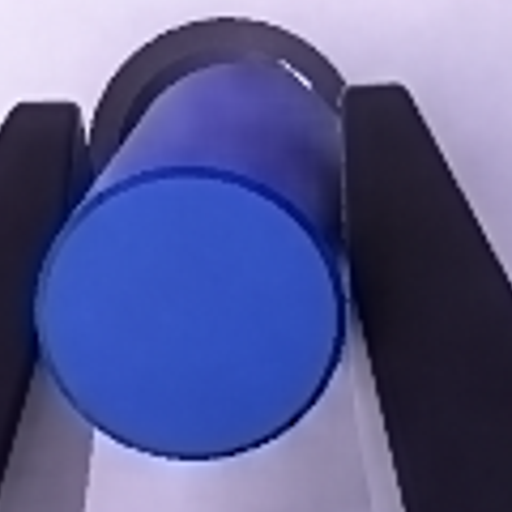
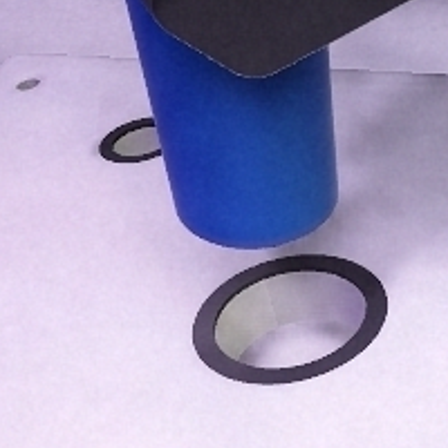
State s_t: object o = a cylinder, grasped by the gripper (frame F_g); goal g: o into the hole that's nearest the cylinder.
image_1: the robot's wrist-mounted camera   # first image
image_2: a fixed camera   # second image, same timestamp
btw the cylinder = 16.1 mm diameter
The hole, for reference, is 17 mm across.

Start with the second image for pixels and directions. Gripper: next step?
Tilt the cylinder's rear end 5° left and 7° farther from the camera, pivoting on its leading end. Then guide it straight in.
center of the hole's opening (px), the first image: [227, 154]
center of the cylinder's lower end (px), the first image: [240, 171]
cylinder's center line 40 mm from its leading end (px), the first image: [202, 282]
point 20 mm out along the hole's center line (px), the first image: [249, 177]
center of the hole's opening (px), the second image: [289, 314]
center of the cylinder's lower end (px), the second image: [257, 198]
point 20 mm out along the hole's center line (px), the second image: [246, 157]
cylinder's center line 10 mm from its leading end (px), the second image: [244, 111]
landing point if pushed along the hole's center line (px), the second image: [290, 316]
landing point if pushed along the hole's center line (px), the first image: [223, 153]
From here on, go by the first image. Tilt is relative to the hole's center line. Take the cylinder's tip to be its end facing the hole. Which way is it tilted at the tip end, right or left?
right
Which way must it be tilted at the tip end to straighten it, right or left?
left
